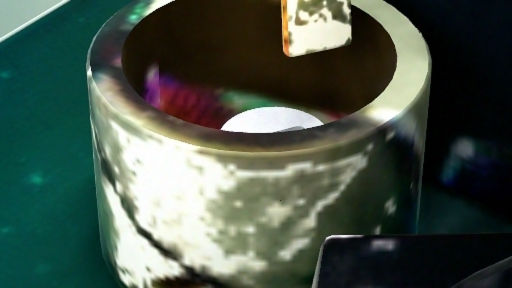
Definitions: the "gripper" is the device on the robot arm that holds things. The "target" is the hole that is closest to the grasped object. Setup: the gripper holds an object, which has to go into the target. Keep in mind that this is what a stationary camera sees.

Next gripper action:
Tilt the object's upper end 3 deg right and 8 deg toward the camera, pivoting on its bottom. Move the object 11 mm left and 2 mm away from the camera. Then push it straight in.
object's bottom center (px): [317, 50]
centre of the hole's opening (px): [274, 138]
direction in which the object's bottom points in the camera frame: [0.04, 0.88, 0.47]
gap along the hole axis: 31 mm
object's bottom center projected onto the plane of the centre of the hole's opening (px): [314, 143]
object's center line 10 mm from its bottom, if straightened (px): [318, 18]
